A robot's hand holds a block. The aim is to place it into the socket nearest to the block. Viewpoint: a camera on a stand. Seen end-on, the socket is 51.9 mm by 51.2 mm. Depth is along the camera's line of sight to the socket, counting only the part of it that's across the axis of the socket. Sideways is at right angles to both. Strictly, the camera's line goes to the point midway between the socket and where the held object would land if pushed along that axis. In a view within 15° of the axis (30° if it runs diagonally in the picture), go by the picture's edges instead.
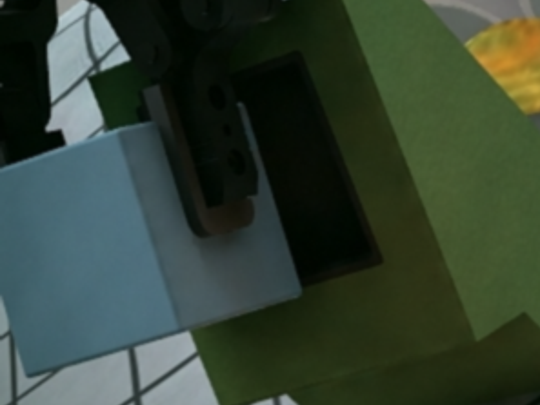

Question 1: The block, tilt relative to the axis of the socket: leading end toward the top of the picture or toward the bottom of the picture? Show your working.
Leading end at x=198, y=222
50 mm back along its center line: x=71, y=254
If it were straight, that would be at x=72, y=283
The difference has a component of 26.4 px toward the top of the picture
At about 4.27 px/mm, that's 26.4 / 4.27 = 6.2 mm
Its rear end leans asin(6.2 / 50) = 7° that way, so its leading end points toward the bottom of the picture
So: Down

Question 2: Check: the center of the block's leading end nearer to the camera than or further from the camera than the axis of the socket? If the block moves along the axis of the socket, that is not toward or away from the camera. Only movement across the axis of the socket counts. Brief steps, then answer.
Leading end at x=198, y=222, socket at x=256, y=184
Gap along the axis ≈ 4.6 mm
Pushed straight in, it lands at x=209, y=216
Its miss has a component of 57.0 px further from the camera
Scale that way ≈ 3.08 px/mm
Offset = 57.0 / 3.08 = 18.5 mm
So: Further

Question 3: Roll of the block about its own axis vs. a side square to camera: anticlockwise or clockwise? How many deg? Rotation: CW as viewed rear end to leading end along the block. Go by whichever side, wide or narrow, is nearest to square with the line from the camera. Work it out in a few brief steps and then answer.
Across its leading end, its midline runs from x=168, y=126 to x=228, y=318
Square to the camera, that would run from x=173, y=124 to x=223, y=319
So it's rolled about 4° anticlockwise
So: 4° anticlockwise

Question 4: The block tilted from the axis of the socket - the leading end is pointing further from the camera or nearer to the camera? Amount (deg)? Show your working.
Leading end at x=198, y=222
50 mm back along its center line: x=71, y=254
If it were straight, that would be at x=72, y=283
The difference has a component of 10.3 px nearer to the camera
At about 3.12 px/mm, that's 10.3 / 3.12 = 3.3 mm
Its rear end leans asin(3.3 / 50) = 4° that way, so its leading end points further from the camera
So: 4° further
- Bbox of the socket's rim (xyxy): [144, 58, 373, 303]
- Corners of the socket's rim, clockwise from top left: x=144, y=114, x=295, y=58, x=373, y=256, x=220, y=303
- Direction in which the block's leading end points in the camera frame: [0.51, -0.14, 0.85]
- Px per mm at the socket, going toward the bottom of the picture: 4.0
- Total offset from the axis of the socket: 18.6 mm
